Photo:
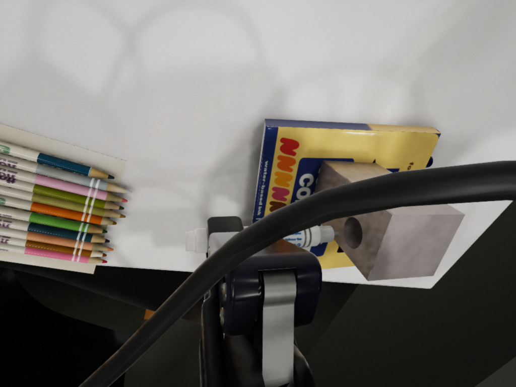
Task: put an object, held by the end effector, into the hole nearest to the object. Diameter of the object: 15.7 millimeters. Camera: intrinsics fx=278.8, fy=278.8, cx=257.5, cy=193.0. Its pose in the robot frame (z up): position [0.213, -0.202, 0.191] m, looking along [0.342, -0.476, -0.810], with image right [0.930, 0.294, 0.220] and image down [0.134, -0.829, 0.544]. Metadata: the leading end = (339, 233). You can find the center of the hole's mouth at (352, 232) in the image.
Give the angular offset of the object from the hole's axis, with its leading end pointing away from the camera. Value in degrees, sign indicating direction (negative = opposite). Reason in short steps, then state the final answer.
Leading end at (339, 233)
50 mm back along its center line: (274, 236)
If it were straight, that would be at (274, 234)
The difference has a component of 0.1 px closer to the camera
At about 0.49 px/mm, that's 0.1 / 0.49 = 0.2 mm
Its tail end leans asin(0.2 / 50) = 0° that way
=> 0
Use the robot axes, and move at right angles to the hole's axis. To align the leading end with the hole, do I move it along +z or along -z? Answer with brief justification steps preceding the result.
Move down in the image ≈ -0.2 mm, along [0.10, -0.74, 0.66]
Move farther from the camera ≈ -13.1 mm, along [0.09, -0.66, -0.75]
z: -0.2 × 0.66 + -13.1 × -0.75 = 9.7 mm
=> +z
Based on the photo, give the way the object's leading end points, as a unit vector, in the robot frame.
[0.99, 0.15, -0.02]
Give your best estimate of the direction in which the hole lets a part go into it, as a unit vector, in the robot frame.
[0.99, 0.14, 0.00]
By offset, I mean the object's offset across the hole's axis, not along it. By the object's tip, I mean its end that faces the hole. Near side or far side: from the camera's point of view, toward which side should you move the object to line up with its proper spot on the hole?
Near side
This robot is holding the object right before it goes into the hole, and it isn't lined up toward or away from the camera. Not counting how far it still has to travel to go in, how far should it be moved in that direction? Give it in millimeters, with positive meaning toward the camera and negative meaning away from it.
+13.1 mm
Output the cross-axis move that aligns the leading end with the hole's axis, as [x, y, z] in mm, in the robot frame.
[-1.2, 8.7, 9.7]
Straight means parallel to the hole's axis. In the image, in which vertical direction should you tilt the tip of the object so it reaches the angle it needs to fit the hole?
Down
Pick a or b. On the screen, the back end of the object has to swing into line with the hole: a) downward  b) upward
b
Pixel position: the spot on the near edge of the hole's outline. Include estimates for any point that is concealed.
(362, 232)
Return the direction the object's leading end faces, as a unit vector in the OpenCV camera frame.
[0.96, -0.01, 0.28]
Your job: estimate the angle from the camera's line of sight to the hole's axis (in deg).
56
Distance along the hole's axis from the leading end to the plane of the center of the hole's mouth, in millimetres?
1.6 mm
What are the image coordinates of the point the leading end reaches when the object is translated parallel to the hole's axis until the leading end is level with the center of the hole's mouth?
(341, 233)
